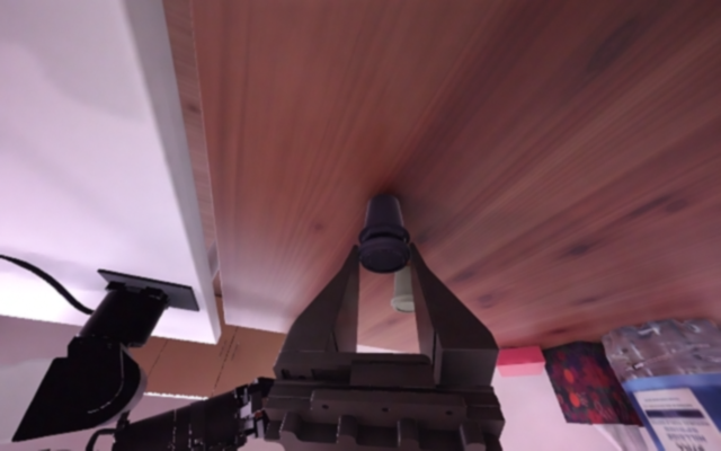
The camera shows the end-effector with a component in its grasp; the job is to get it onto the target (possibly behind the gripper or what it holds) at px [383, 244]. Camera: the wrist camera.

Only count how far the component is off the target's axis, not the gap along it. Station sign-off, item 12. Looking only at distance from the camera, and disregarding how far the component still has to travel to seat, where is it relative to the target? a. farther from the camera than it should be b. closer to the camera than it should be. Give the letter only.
a
